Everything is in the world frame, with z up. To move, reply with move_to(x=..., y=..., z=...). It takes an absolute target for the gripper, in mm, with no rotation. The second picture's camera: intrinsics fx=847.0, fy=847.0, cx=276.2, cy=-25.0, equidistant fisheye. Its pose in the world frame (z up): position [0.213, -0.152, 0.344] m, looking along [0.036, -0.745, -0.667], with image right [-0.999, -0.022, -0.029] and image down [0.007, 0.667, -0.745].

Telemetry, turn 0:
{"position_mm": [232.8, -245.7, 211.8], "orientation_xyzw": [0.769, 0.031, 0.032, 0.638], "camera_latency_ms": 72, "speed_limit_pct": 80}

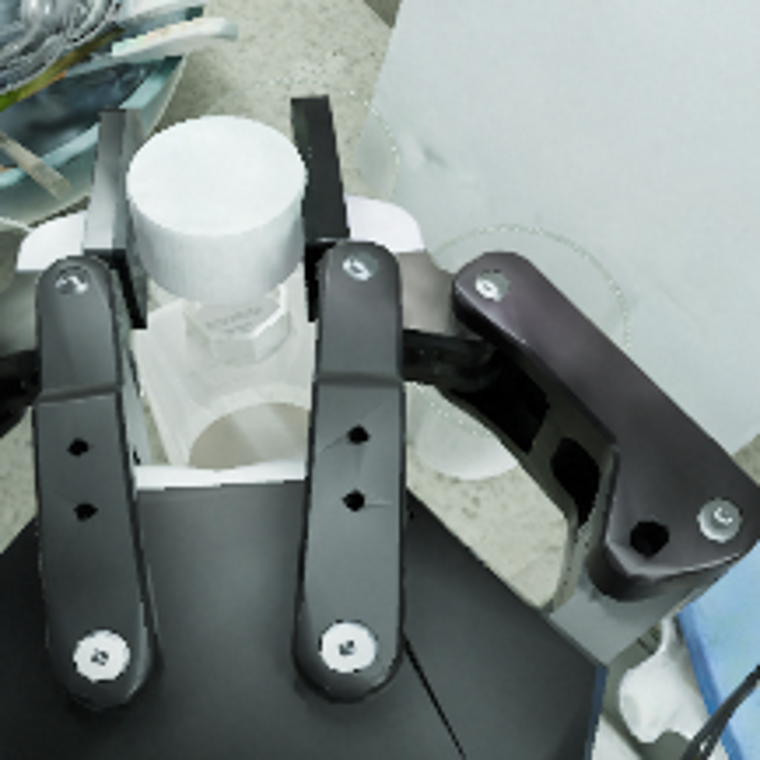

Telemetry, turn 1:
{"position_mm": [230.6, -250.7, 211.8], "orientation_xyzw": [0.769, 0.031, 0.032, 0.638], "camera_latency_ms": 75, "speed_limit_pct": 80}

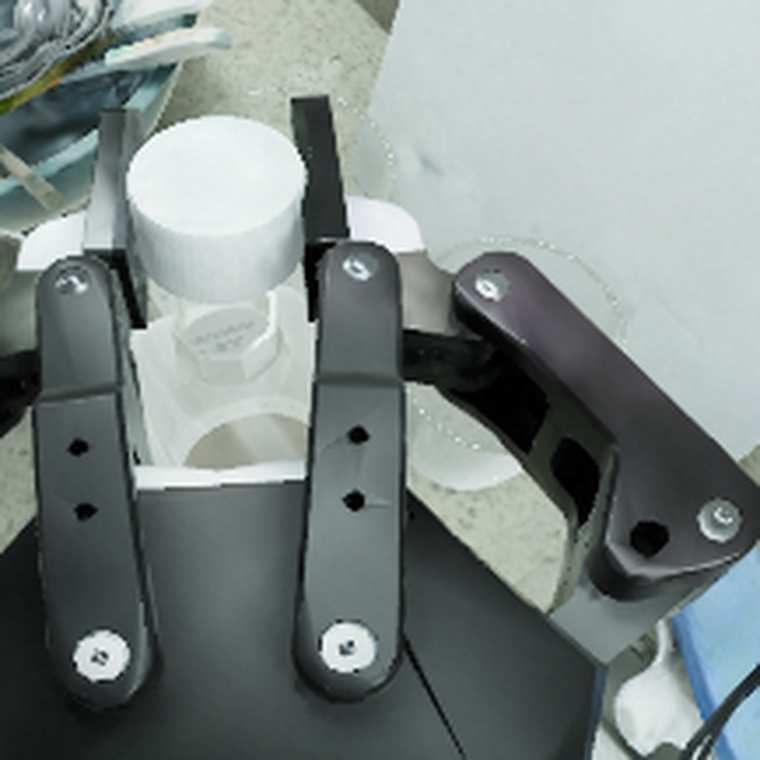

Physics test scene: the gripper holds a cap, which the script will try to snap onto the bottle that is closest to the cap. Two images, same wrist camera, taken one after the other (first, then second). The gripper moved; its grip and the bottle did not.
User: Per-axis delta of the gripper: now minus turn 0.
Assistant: [-2.2, -5.0, 0.0]
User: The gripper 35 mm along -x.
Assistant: move_to(x=195.6, y=-250.7, z=211.8)
